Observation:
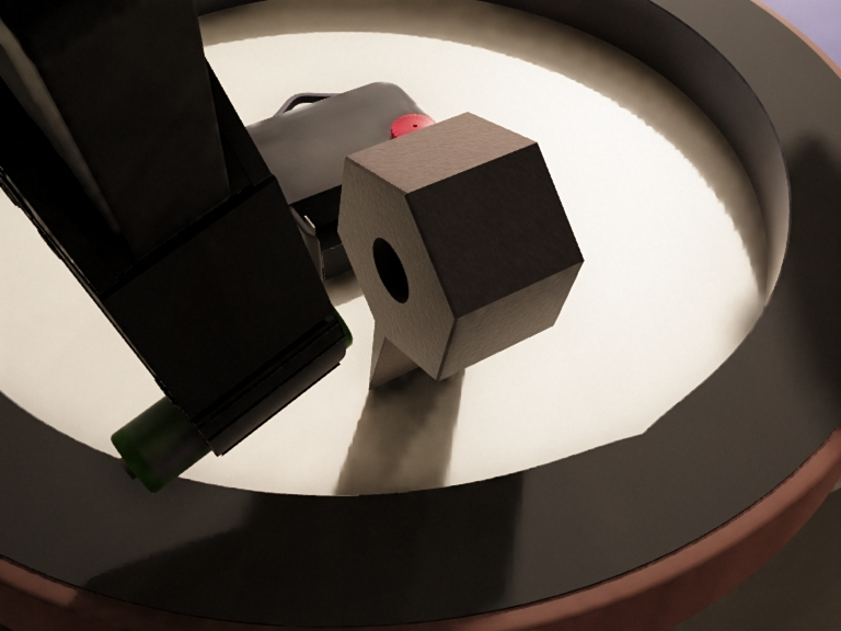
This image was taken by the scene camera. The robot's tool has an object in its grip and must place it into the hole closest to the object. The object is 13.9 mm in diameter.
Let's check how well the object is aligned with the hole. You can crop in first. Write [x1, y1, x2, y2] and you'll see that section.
[150, 220, 550, 620]
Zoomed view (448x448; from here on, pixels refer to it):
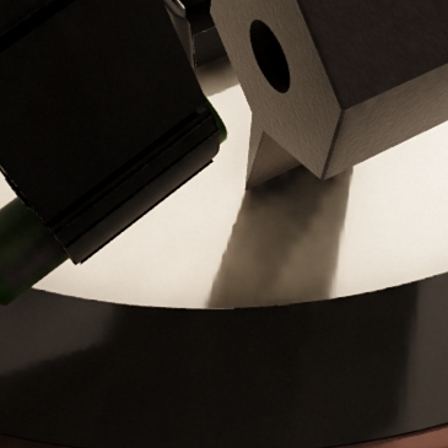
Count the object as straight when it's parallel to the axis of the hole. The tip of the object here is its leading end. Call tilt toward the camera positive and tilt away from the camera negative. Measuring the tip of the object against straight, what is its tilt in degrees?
+6.3°
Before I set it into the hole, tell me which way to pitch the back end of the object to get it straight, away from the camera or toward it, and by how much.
Toward the camera by 6.3°
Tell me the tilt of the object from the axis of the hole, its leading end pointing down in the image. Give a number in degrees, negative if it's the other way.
-13.0
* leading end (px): (206, 106)
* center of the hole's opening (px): (269, 56)
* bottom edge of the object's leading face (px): (229, 137)
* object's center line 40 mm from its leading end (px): (22, 242)
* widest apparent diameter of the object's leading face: 77 px
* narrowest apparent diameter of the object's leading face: 14 px
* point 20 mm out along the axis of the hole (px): (174, 97)
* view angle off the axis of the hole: 68.9 deg
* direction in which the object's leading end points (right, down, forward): [0.77, -0.59, 0.25]
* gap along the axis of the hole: 15 mm
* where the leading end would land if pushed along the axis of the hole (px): (279, 74)
